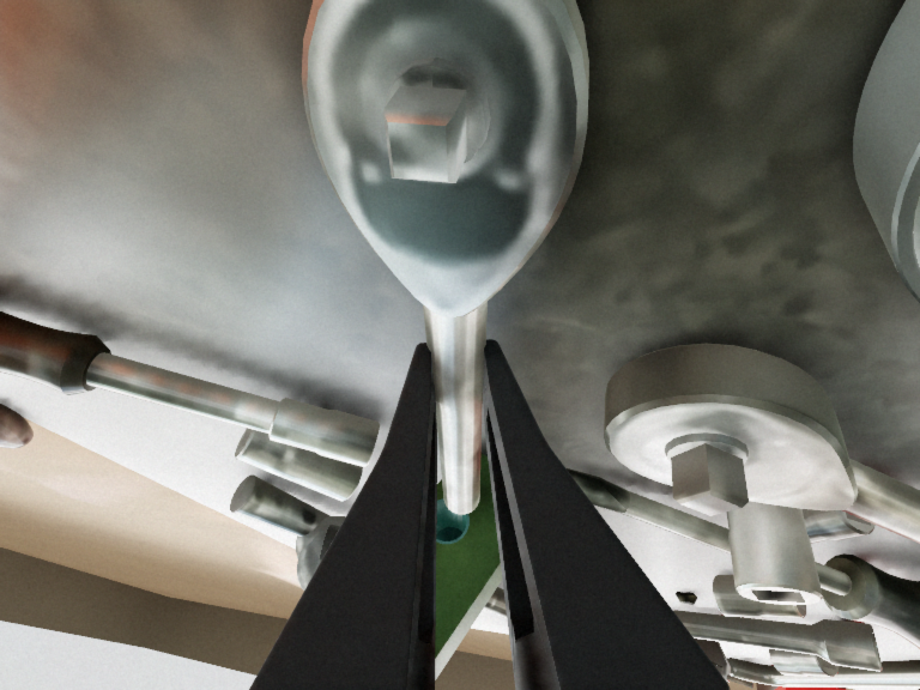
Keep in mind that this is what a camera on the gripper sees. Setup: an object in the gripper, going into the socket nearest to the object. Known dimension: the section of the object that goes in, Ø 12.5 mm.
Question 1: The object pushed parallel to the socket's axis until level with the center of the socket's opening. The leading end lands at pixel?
(462, 506)
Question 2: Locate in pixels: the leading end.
(461, 498)
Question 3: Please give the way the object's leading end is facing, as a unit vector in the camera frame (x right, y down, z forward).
[0.02, 0.67, 0.74]
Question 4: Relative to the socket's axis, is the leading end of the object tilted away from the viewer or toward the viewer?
toward
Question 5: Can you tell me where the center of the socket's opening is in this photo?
(446, 520)
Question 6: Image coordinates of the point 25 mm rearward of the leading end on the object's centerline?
(460, 463)
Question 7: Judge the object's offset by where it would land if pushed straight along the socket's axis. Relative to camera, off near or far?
Far
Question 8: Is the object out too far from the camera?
Yes
